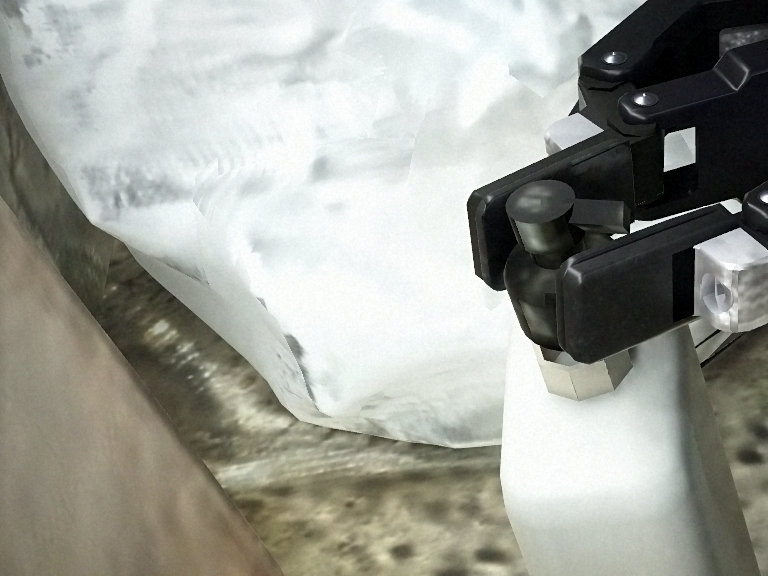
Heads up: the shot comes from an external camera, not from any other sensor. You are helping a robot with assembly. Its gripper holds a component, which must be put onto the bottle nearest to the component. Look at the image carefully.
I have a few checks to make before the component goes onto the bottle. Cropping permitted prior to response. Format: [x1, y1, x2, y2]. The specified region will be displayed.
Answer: [378, 20, 768, 410]
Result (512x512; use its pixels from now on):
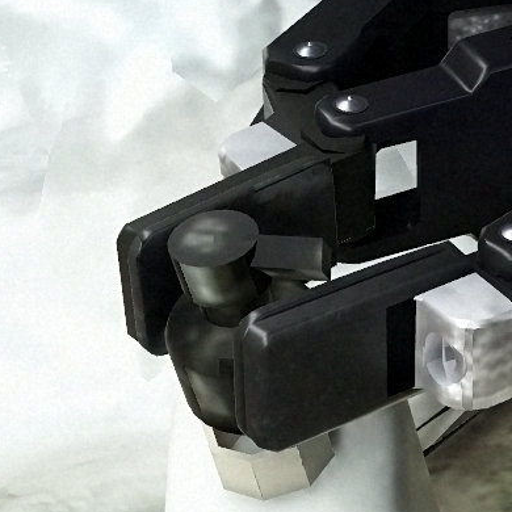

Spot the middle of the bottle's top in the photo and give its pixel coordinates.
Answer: (260, 417)

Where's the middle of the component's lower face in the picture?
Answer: (265, 385)

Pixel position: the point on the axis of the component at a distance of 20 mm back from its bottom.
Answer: (230, 290)

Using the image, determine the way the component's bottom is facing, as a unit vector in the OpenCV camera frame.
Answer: [0.31, 0.73, 0.61]

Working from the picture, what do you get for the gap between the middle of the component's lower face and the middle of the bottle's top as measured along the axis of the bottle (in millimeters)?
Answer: 13.0

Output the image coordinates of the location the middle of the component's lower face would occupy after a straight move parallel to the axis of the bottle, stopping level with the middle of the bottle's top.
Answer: (285, 446)

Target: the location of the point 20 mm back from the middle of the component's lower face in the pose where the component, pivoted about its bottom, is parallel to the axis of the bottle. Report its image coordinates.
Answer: (233, 289)

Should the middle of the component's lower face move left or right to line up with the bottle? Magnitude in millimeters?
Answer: 2.4 mm left

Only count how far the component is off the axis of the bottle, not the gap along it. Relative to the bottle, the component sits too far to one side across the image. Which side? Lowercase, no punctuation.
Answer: right

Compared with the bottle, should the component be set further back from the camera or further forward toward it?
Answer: Further back

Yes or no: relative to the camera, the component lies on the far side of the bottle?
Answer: No

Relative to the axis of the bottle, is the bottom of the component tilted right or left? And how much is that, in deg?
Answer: 1° right

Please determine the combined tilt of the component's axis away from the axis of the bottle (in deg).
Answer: 1
